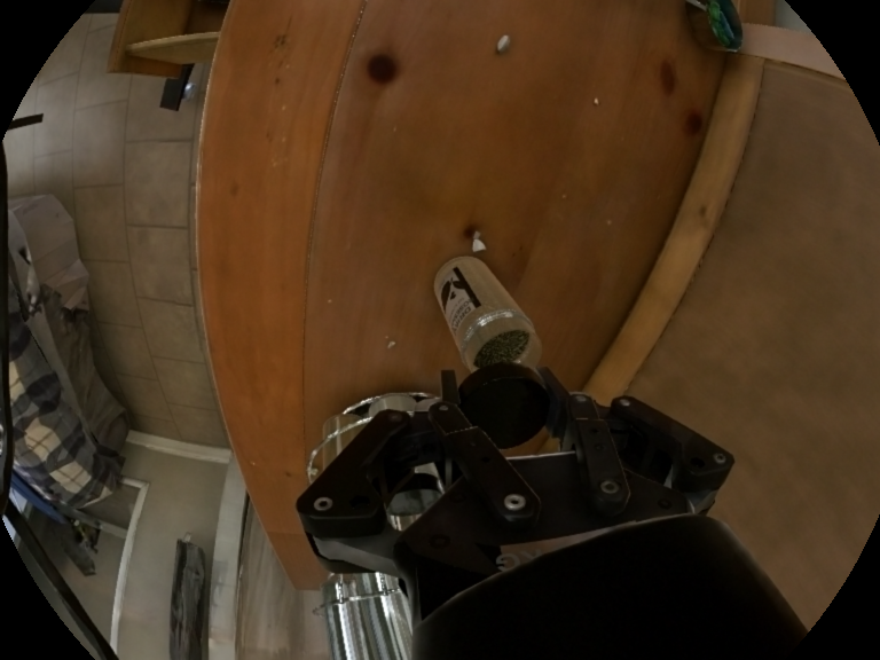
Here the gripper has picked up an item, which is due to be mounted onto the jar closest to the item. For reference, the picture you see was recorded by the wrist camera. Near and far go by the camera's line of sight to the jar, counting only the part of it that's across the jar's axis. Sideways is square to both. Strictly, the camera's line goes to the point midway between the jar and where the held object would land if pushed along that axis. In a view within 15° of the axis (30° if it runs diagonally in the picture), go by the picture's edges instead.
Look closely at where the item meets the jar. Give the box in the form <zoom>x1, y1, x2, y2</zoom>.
<zoom>390, 310, 570, 490</zoom>
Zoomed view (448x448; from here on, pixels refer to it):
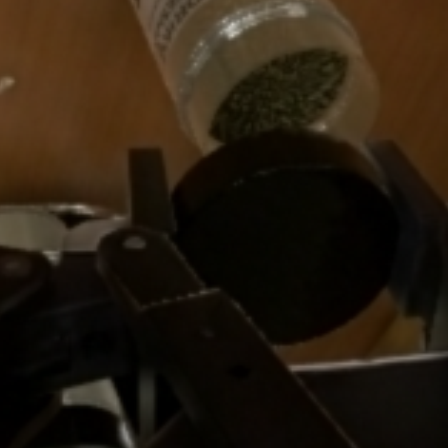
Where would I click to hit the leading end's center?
(274,224)
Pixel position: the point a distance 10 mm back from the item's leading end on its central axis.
(284,257)
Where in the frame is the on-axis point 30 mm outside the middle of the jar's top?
(352,227)
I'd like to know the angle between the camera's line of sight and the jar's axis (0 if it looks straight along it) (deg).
46.7°
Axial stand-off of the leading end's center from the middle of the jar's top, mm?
18.0 mm
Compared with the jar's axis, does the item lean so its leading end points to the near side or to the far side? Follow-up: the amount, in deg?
Far side, 12.4°
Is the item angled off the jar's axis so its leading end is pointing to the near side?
No
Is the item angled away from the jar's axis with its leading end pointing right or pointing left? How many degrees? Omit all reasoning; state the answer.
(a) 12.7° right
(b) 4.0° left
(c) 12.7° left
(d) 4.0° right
d
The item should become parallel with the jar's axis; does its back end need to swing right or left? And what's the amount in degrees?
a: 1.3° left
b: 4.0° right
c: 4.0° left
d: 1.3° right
b
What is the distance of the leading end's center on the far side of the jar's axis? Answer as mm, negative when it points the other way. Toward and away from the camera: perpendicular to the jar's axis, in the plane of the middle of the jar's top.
3.9
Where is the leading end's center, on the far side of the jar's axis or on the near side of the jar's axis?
Far side
